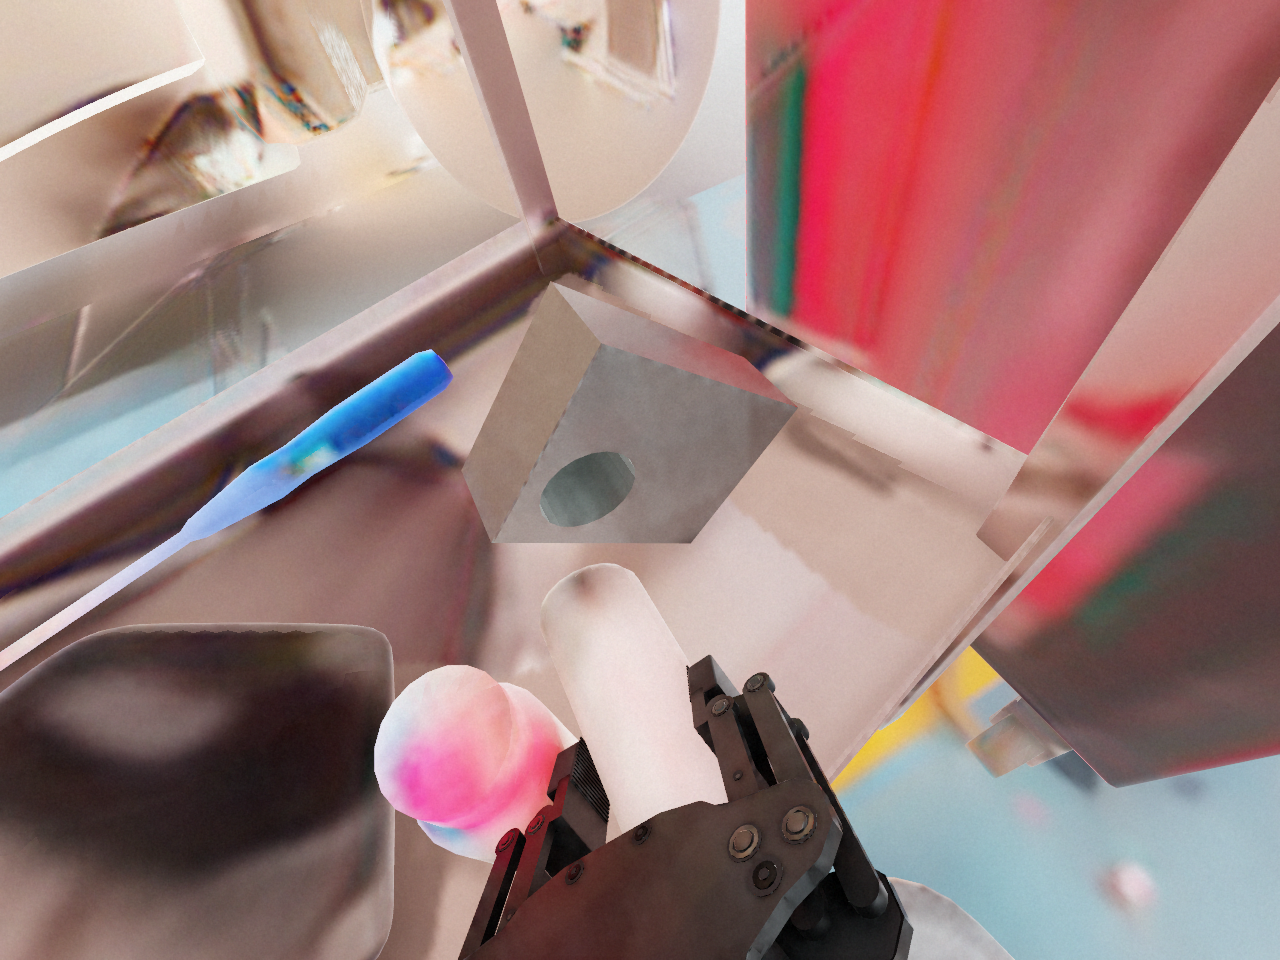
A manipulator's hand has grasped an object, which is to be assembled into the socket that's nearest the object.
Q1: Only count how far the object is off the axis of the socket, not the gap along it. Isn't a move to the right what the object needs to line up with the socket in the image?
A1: Yes
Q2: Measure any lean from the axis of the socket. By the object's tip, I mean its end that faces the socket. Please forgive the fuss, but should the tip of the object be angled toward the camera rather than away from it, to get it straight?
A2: Yes
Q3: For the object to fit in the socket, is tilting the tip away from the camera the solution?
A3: No
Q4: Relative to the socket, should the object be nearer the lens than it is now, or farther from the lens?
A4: Nearer
